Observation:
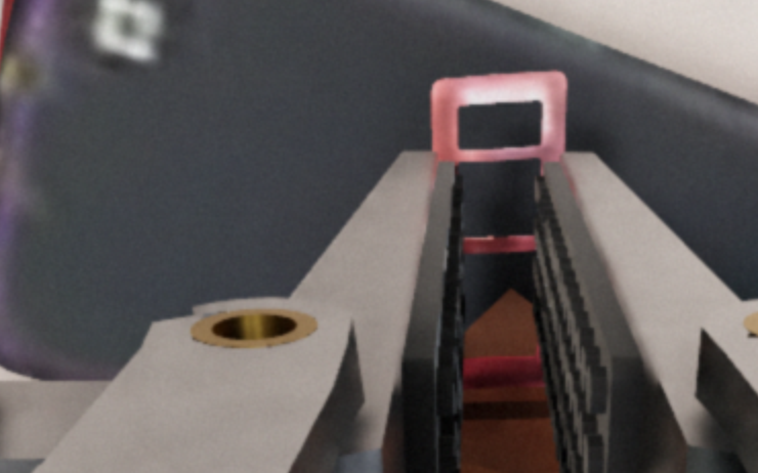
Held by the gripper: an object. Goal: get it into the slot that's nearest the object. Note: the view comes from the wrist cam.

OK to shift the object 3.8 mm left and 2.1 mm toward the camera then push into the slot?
No. That move goes the wrong way. Swing the object's tail end 9.4° toward the camera, pivoting on its leading end. Shift the object 3.8 mm right and 2.1 mm toward the camera. Then push it straight in.

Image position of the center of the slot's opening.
(525, 409)

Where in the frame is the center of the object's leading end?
(496, 389)

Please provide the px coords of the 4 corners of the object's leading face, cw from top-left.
(435, 389), (556, 386), (556, 389), (435, 391)

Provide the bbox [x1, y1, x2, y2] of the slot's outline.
[445, 398, 605, 421]

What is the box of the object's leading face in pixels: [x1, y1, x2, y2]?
[435, 386, 556, 391]

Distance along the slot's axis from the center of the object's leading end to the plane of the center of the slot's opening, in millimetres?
2.0 mm

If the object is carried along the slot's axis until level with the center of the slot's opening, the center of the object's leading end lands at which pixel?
(496, 402)

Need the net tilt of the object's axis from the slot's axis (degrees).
9.4
